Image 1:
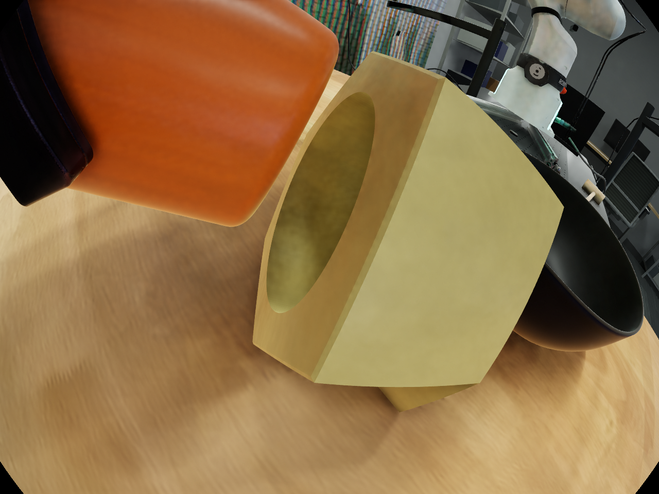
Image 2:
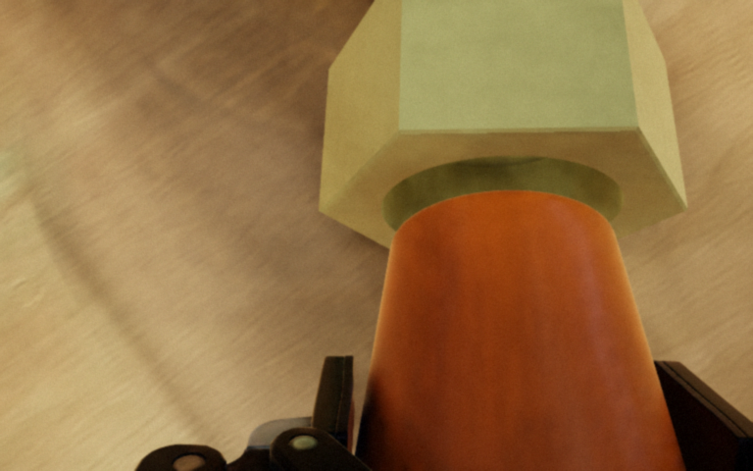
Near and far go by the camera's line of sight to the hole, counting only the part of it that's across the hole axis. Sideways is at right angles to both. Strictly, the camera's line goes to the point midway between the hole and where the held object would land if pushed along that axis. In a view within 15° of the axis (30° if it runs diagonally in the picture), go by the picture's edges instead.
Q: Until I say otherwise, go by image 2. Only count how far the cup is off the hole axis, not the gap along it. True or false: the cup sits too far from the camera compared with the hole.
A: False

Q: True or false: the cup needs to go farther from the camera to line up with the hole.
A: True

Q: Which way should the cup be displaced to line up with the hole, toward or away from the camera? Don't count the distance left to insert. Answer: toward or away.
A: away

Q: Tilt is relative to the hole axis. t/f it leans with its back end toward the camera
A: true

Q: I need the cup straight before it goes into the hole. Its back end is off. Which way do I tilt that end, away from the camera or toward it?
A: Away from the camera.

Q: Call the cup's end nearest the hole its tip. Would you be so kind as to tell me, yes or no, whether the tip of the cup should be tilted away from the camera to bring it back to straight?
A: No
